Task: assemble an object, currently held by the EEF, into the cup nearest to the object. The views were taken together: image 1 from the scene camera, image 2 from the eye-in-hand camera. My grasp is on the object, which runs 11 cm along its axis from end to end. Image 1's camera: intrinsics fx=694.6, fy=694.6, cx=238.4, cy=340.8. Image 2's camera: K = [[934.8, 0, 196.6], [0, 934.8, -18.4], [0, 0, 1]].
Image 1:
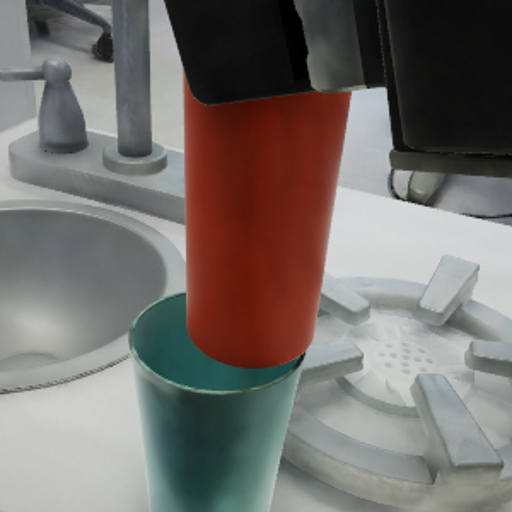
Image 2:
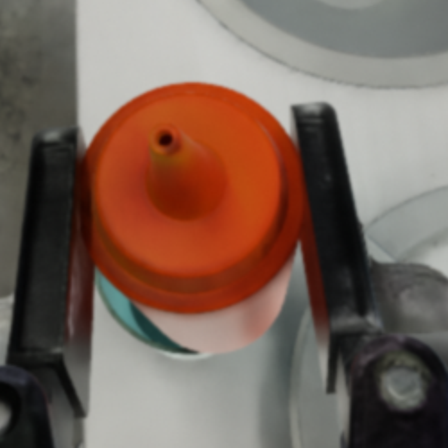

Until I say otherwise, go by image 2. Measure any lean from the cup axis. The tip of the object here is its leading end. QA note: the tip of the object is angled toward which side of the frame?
Right

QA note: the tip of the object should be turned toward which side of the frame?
Left

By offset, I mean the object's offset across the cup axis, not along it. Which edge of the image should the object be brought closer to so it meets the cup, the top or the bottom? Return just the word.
top

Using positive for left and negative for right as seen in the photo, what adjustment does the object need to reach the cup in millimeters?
+5 mm

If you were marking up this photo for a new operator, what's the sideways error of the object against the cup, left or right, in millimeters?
Right, 5 mm

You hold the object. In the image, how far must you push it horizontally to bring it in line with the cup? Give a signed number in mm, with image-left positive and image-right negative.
+5 mm
